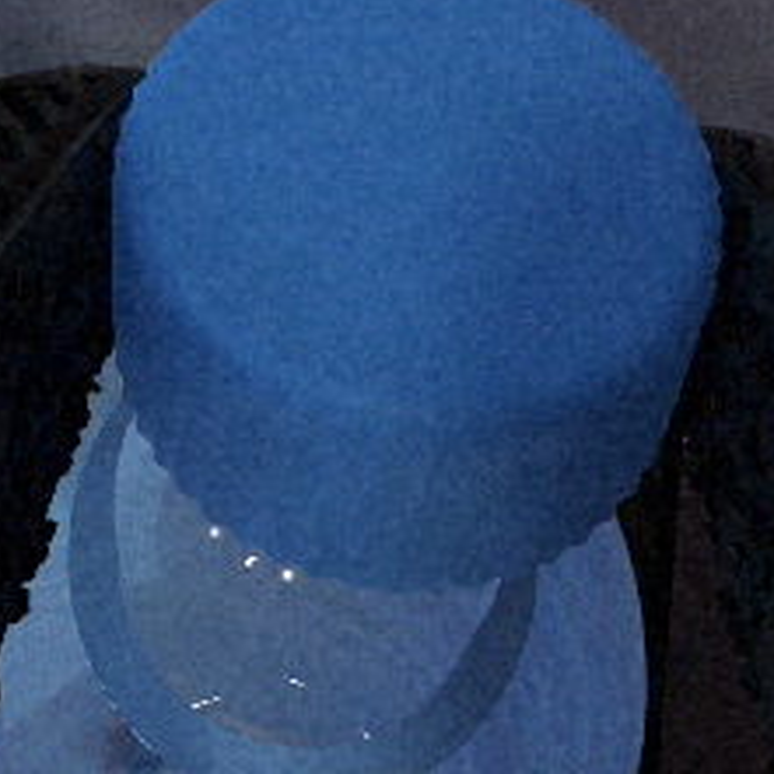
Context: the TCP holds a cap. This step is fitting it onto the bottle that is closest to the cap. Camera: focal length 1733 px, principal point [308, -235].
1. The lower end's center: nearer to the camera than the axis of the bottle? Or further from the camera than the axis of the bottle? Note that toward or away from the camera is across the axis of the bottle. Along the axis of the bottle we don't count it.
Further

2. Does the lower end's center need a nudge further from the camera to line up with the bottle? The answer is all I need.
No

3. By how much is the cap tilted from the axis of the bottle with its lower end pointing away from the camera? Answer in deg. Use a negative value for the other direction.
-14

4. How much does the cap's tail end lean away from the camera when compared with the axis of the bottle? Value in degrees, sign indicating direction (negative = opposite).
+14
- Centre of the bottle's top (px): [314, 492]
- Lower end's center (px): [393, 319]
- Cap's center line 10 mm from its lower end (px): [413, 200]
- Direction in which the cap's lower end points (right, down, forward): [-0.07, 0.79, 0.61]
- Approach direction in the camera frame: [-0.06, 0.62, 0.78]
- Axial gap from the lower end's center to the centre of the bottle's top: 22.6 mm
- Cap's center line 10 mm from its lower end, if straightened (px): [413, 243]
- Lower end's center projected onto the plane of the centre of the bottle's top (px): [359, 451]
